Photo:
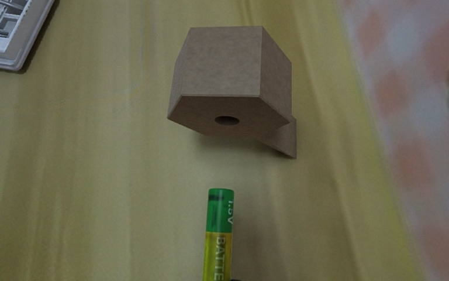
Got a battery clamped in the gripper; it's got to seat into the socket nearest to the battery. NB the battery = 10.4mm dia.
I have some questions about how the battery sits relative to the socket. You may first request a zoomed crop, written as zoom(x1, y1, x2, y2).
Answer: zoom(100, 40, 330, 270)
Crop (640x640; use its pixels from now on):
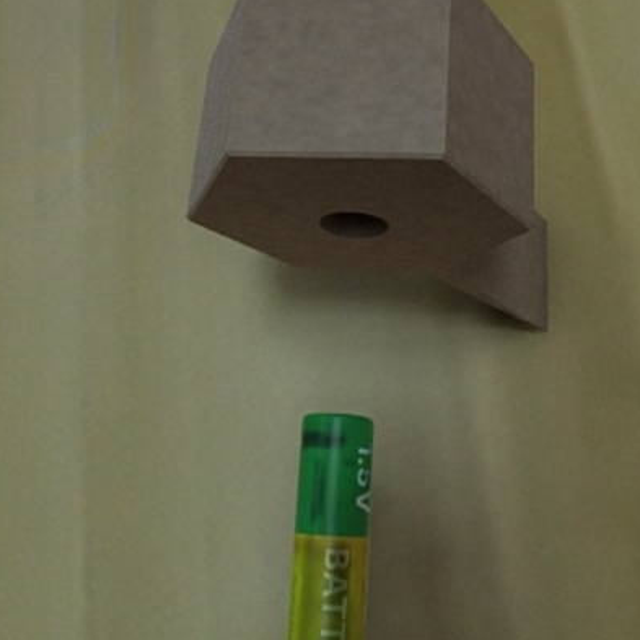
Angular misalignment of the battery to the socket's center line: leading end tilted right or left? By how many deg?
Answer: left, 1°
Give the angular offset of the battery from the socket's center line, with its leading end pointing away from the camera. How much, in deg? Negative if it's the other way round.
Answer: +1
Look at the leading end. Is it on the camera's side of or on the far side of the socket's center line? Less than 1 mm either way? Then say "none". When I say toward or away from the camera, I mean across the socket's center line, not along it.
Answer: camera's side
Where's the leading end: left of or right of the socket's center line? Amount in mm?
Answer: 0 mm
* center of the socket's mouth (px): [353, 225]
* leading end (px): [338, 416]
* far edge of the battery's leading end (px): [338, 420]
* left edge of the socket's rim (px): [318, 222]
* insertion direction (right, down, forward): [0.08, -0.96, 0.28]
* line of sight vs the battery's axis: 83°
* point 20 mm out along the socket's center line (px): [344, 347]
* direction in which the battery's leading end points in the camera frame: [0.05, -0.95, 0.30]
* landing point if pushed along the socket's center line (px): [353, 218]
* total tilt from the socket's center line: 2°
